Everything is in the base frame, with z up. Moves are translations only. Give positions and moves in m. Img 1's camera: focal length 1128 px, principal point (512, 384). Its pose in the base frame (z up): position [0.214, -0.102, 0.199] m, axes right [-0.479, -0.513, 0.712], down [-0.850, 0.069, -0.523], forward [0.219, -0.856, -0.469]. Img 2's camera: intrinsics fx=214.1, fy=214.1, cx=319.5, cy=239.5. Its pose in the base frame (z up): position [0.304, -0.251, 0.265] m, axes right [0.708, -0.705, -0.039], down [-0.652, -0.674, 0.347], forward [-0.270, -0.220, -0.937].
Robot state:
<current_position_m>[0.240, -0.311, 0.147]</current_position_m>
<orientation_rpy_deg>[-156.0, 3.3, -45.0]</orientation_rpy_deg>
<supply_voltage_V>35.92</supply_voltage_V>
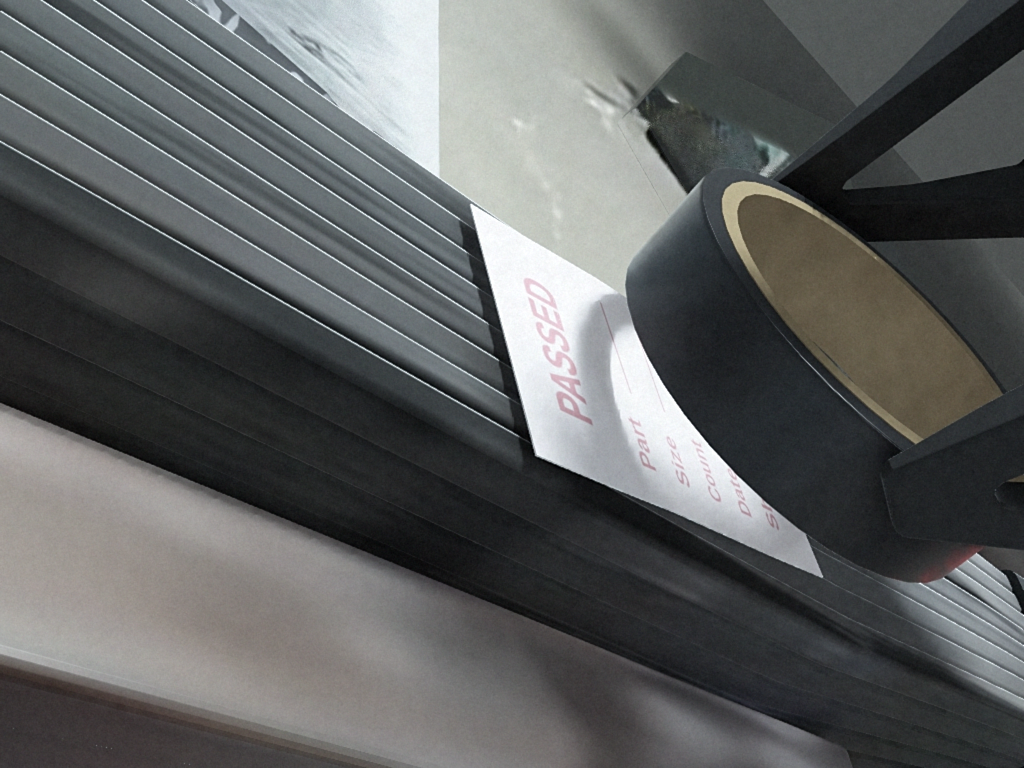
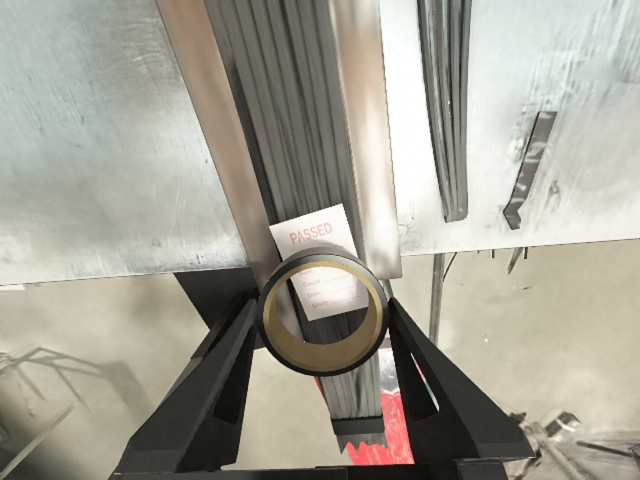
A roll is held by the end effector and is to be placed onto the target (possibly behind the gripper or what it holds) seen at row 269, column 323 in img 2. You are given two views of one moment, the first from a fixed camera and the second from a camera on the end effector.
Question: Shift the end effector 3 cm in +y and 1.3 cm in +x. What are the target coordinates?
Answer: [0.253, -0.281, 0.147]
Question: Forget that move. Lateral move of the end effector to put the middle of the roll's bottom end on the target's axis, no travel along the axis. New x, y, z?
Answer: [0.253, -0.299, 0.147]
